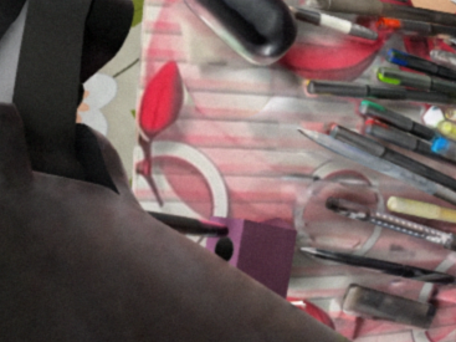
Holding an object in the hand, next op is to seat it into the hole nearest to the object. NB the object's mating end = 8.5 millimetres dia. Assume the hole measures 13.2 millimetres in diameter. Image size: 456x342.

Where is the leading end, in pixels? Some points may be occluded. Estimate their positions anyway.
x=225, y=231
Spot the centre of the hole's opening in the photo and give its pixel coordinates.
x=223, y=250
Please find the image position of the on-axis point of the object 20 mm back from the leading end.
x=197, y=227
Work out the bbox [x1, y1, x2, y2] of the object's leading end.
[220, 224, 230, 238]
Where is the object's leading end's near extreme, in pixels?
x=230, y=232
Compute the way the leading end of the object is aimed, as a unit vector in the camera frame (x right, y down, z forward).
[0.67, 0.15, 0.73]
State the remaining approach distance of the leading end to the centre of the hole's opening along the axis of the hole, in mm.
0.5 mm
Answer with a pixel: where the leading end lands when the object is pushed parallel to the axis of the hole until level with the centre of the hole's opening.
x=225, y=231
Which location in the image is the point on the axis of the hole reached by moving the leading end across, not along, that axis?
x=223, y=249
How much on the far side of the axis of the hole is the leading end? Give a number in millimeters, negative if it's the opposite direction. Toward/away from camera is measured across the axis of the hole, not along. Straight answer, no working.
+0.9
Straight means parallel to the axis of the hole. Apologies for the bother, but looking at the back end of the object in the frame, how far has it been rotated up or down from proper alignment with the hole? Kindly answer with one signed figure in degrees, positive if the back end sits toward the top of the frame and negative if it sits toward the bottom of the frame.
-2°
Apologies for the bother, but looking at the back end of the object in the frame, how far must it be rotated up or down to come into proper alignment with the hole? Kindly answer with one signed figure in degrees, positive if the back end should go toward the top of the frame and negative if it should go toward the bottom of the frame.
+2°
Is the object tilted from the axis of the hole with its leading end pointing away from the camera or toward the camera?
away
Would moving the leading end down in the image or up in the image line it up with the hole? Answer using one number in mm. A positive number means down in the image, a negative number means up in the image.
+9.5
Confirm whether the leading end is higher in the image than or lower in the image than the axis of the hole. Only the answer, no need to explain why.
higher
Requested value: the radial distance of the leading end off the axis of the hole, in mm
9.6 mm
